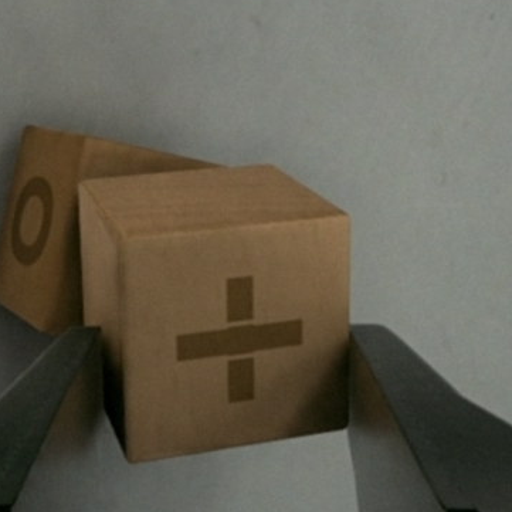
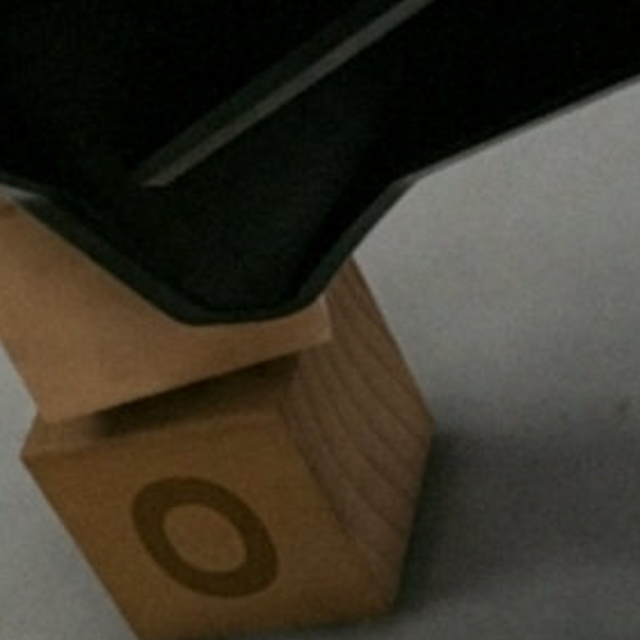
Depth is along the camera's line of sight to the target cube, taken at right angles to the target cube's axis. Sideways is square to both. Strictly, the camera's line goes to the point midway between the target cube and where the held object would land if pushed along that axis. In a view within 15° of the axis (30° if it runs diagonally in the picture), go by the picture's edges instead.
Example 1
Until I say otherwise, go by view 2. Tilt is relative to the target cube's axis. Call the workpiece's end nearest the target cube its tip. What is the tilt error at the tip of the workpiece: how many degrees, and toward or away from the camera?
13° away from the camera
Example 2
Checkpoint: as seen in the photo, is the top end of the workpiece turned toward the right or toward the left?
right
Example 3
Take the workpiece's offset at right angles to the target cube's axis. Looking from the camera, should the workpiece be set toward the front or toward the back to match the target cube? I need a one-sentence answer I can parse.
It should be set toward the front.
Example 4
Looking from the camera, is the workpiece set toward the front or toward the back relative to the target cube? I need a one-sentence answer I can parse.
It is set toward the back.
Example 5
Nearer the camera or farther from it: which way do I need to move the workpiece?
Nearer the camera.
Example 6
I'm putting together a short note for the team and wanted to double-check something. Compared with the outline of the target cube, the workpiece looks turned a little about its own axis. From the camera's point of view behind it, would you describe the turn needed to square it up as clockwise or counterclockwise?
Clockwise
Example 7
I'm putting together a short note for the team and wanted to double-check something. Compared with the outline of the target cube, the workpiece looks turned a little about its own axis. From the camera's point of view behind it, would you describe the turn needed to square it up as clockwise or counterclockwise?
Clockwise
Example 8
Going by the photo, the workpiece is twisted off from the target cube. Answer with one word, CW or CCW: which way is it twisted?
CCW
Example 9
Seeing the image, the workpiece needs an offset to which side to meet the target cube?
The left
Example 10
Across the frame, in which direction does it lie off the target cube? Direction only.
right
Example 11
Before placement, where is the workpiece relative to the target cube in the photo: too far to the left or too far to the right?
It's too far to the right.
